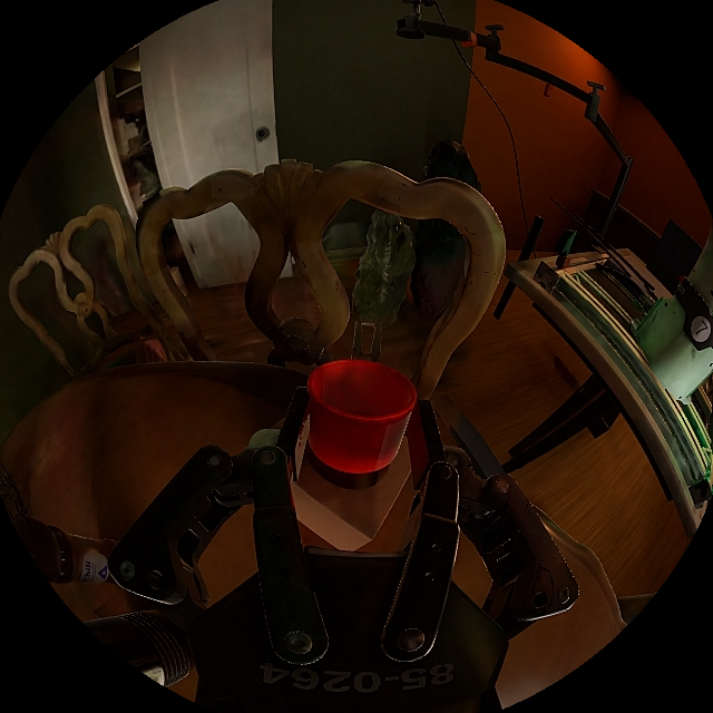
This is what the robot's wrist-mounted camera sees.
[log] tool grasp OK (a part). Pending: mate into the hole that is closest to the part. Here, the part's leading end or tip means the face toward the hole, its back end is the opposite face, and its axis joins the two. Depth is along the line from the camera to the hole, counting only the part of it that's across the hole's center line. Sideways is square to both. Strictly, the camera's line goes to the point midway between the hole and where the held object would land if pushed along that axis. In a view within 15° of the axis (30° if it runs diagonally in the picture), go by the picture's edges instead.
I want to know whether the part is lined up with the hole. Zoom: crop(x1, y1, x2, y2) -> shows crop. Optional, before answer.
crop(300, 370, 460, 530)
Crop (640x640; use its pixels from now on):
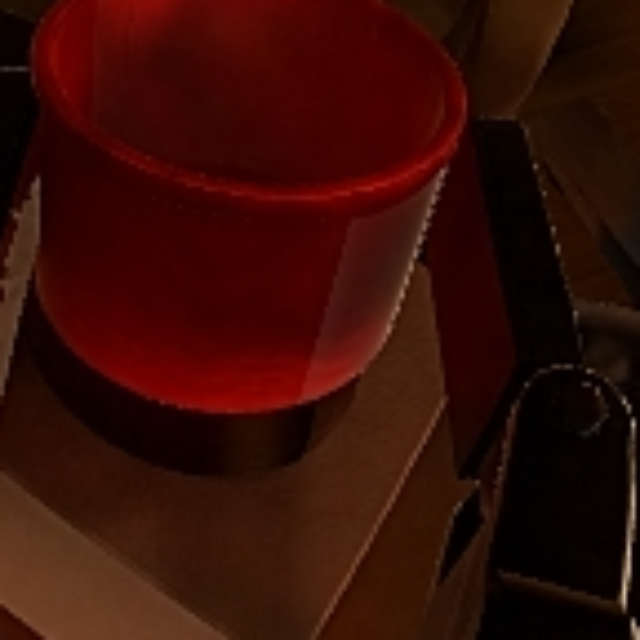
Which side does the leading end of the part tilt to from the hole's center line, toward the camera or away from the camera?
Toward
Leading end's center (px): (216, 276)
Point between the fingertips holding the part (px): (238, 146)
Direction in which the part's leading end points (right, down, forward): [-0.12, 0.89, 0.43]
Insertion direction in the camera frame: [-0.35, 0.77, 0.54]
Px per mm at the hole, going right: 7.1
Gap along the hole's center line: 7.8 mm
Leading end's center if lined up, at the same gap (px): (214, 284)
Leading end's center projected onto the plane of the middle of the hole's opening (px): (197, 306)
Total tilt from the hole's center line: 16 degrees
